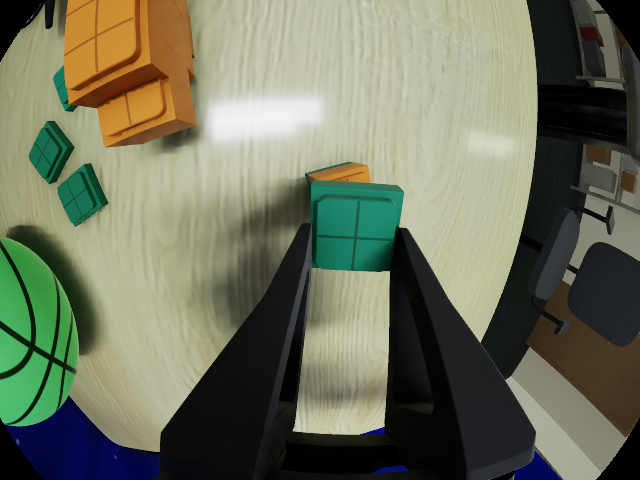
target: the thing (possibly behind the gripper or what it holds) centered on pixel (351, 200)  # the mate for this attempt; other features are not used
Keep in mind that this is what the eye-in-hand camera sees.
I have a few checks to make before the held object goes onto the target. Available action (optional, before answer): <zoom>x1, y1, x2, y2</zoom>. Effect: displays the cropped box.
<zoom>200, 140, 420, 360</zoom>
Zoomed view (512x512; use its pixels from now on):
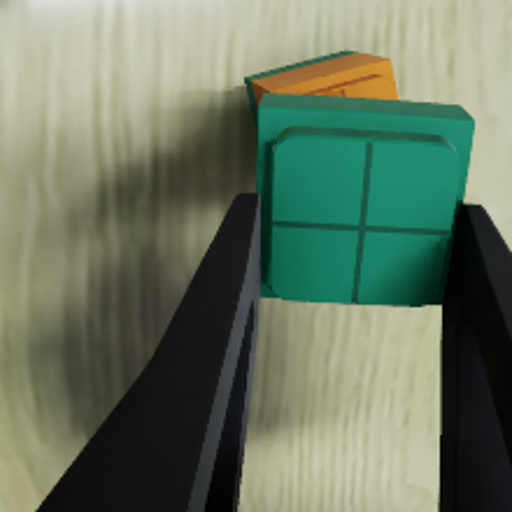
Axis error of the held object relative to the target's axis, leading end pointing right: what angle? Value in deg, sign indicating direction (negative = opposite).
19
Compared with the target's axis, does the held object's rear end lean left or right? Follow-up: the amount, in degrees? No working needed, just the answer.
left, 19 degrees
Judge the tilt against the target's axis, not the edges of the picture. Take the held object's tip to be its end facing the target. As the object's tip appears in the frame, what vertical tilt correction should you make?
Tip tilted down
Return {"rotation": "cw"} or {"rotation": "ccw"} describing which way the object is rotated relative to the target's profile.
{"rotation": "cw"}
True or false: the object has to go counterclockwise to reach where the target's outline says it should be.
True.
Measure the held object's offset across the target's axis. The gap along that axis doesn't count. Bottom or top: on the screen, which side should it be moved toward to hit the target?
bottom
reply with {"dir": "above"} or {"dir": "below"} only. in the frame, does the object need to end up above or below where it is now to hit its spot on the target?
{"dir": "below"}
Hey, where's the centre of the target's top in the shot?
(352, 141)
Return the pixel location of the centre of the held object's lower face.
(356, 191)
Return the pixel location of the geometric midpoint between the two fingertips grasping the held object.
(358, 217)
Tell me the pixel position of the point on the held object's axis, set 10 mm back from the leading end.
(360, 215)
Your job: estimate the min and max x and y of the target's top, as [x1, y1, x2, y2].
[287, 73, 410, 208]
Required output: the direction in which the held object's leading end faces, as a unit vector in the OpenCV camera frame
[0.06, -0.44, 0.90]
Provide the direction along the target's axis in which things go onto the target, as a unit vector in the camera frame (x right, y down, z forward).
[-0.27, -0.36, 0.89]
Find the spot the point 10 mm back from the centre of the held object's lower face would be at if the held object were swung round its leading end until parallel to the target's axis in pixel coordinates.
(381, 211)
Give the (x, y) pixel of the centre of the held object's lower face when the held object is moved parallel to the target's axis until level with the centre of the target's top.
(287, 137)
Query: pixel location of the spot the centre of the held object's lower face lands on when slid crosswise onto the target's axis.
(439, 193)
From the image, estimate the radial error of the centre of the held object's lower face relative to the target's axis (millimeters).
16.1 mm
